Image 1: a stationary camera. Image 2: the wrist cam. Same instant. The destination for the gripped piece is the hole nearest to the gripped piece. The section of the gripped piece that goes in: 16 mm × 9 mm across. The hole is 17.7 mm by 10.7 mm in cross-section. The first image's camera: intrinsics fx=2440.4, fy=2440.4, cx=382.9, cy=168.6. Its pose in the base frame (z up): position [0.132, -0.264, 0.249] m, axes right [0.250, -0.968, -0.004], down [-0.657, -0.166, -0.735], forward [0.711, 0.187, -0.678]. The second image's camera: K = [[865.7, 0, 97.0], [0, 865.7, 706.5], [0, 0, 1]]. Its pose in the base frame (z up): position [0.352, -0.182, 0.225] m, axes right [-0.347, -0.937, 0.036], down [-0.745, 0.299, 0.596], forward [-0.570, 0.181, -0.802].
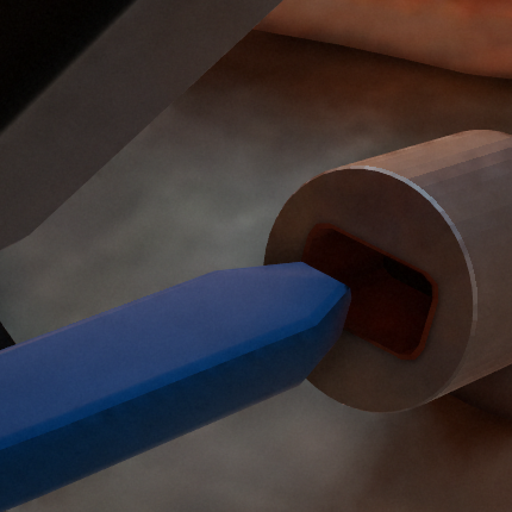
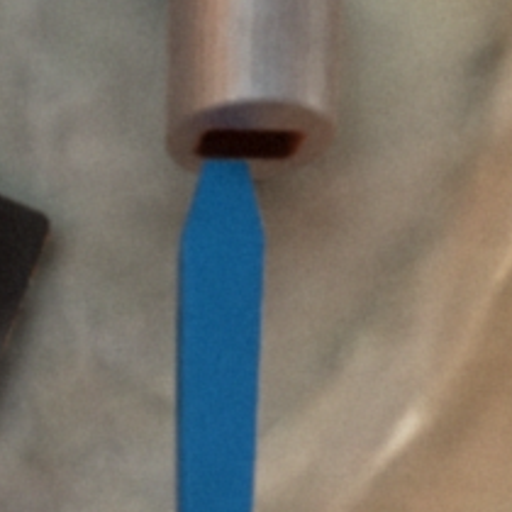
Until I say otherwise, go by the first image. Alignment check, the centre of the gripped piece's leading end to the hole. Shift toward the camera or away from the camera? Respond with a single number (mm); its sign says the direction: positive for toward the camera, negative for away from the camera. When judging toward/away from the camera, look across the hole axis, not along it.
5.0
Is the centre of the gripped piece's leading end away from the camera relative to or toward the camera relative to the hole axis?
Away
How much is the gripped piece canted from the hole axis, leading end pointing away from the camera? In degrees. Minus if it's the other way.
0
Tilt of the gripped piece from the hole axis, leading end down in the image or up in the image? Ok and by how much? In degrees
Up, 1°
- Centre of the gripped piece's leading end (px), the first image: [319, 302]
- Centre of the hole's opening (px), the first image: [365, 291]
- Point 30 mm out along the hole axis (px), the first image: [217, 345]
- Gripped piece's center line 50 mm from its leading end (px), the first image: [50, 410]
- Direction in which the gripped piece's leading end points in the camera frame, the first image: [0.53, -0.18, 0.83]
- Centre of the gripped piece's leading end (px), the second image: [222, 166]
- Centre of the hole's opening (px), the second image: [248, 144]
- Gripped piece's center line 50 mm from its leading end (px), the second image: [215, 449]
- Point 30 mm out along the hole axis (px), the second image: [243, 321]
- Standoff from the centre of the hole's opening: 2.6 mm
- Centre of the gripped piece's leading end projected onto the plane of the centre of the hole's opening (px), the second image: [223, 151]
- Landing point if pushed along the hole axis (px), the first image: [331, 298]
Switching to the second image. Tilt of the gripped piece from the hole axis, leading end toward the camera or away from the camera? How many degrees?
Toward, 1°
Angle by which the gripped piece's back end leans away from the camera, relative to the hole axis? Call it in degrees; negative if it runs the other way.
1
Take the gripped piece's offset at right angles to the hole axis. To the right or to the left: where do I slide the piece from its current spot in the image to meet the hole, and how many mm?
To the right, 4.6 mm
